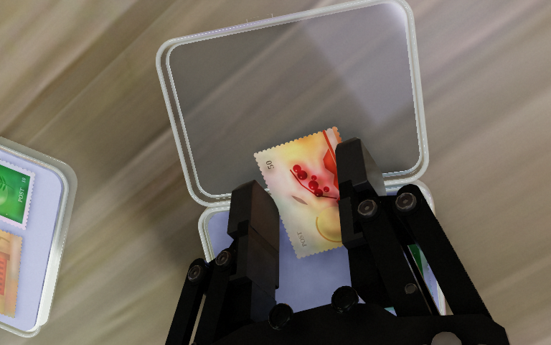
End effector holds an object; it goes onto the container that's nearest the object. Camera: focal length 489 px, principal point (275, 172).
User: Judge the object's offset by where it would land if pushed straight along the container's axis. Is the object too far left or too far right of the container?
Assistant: right
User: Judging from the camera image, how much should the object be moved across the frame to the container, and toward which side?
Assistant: 3.4 mm toward the left
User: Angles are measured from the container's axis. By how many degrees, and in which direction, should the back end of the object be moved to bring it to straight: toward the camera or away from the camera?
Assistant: 4°, toward the camera
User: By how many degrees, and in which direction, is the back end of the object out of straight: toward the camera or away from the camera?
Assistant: 4°, away from the camera
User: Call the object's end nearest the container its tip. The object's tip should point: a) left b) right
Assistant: a
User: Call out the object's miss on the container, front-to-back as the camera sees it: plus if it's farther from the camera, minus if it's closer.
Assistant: -2.4 mm
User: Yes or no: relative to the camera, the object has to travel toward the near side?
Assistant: No
